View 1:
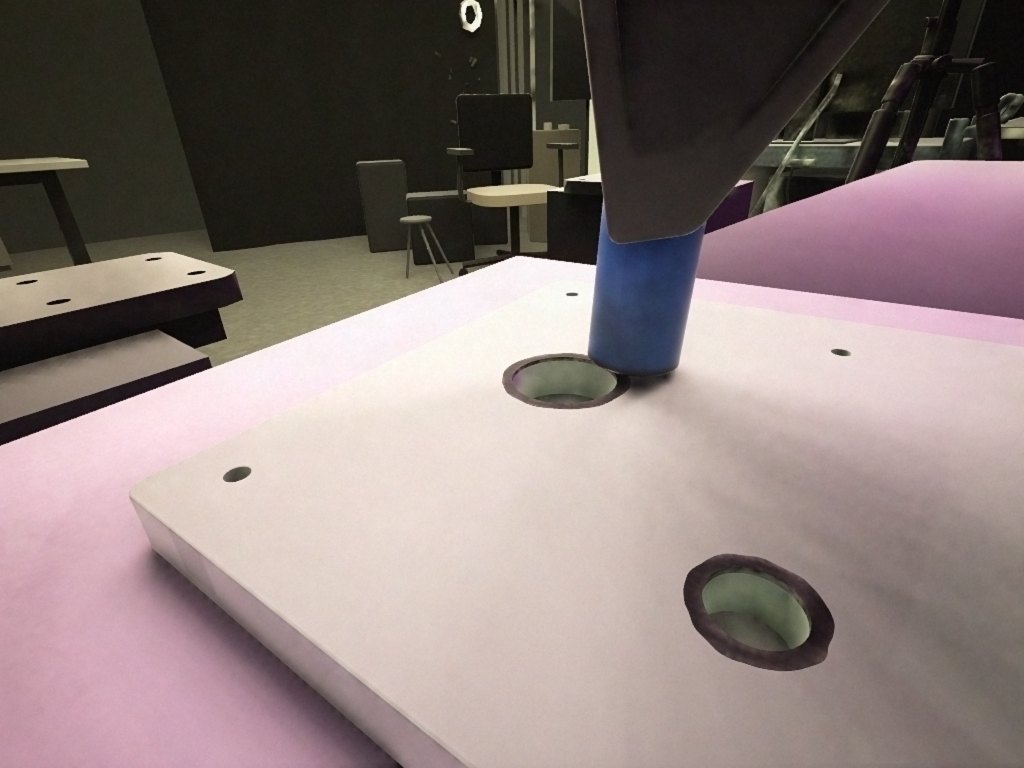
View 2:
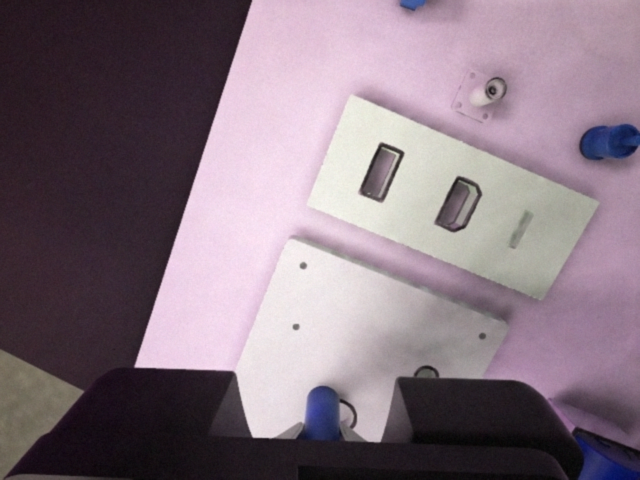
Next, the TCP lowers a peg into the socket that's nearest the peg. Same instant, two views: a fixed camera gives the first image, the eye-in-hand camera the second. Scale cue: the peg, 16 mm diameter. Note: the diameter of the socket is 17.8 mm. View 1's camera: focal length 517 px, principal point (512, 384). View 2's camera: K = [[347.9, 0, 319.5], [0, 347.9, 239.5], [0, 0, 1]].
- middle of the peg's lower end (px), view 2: (323, 400)
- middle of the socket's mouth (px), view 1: (563, 378)
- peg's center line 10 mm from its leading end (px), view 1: (640, 304)

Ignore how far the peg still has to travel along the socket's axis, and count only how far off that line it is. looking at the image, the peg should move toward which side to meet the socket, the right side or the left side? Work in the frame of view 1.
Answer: the left side

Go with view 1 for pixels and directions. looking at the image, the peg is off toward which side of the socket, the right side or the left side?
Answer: the right side

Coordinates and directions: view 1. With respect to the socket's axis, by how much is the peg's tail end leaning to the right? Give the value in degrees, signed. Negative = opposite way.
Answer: 4

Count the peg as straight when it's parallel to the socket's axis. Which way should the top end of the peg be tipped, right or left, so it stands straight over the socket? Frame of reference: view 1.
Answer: It should be tipped left.

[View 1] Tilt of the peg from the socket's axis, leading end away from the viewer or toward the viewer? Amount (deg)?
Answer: 1 degree toward
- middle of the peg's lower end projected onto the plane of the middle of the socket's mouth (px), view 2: (323, 397)

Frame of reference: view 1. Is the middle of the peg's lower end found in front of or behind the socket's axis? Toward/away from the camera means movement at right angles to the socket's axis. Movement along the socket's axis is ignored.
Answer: behind
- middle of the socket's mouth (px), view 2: (335, 417)
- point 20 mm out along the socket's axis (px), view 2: (336, 450)
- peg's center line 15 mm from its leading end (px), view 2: (322, 420)
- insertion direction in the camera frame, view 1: [0.03, 0.89, 0.45]
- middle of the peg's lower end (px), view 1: (632, 358)
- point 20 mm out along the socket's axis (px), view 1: (565, 263)
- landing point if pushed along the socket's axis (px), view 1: (631, 367)
